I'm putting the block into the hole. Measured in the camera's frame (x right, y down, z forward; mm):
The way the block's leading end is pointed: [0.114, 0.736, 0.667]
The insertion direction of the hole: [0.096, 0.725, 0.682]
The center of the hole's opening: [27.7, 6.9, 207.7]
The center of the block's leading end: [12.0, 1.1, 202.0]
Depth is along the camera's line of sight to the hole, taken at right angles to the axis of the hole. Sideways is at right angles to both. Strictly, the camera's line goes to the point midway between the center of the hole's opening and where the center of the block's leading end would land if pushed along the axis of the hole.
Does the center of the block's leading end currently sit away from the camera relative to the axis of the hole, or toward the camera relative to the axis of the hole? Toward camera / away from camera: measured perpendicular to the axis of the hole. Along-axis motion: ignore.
Toward

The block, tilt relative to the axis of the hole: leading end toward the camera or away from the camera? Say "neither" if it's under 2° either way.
neither

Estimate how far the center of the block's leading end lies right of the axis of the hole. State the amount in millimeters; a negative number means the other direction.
-14.8

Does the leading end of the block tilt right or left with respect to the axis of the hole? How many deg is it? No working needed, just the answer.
Right, 1.0°
